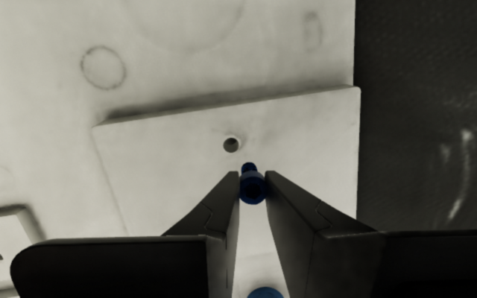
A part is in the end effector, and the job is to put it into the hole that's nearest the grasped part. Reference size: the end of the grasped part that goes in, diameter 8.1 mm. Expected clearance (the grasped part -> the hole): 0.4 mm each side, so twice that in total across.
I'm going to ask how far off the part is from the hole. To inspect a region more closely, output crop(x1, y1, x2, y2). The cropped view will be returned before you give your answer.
crop(210, 130, 310, 230)
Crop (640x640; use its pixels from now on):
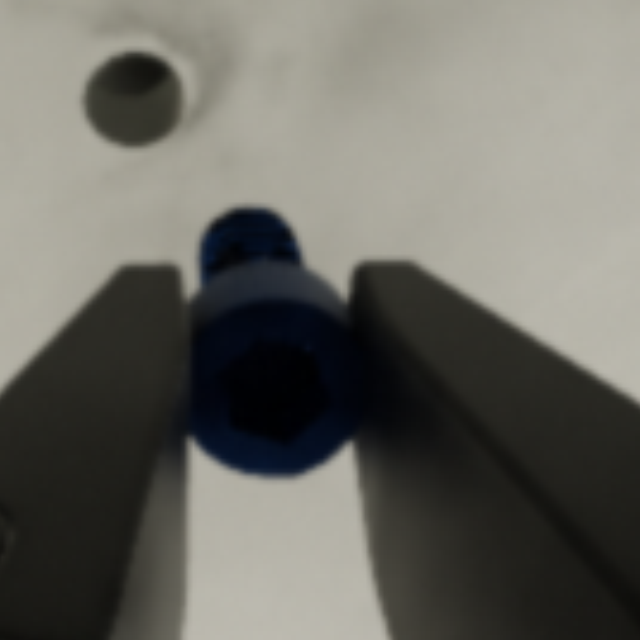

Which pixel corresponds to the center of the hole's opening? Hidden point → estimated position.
(134, 100)

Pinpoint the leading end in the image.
(247, 251)

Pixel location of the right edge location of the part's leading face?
(298, 243)

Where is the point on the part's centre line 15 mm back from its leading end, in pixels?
(260, 318)

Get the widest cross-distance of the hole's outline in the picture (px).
99

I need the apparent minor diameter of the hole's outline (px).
93

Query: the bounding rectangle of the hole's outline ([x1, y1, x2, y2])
[85, 53, 183, 146]

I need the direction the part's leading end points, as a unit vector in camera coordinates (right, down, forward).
[-0.02, -0.24, 0.97]

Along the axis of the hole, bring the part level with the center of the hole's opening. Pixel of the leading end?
(227, 167)

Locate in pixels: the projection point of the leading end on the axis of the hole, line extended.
(143, 178)

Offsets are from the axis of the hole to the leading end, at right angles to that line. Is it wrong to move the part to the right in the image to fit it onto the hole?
Yes

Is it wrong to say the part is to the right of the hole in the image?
No

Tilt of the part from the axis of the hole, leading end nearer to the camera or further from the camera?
further

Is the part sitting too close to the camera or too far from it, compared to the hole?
Too far
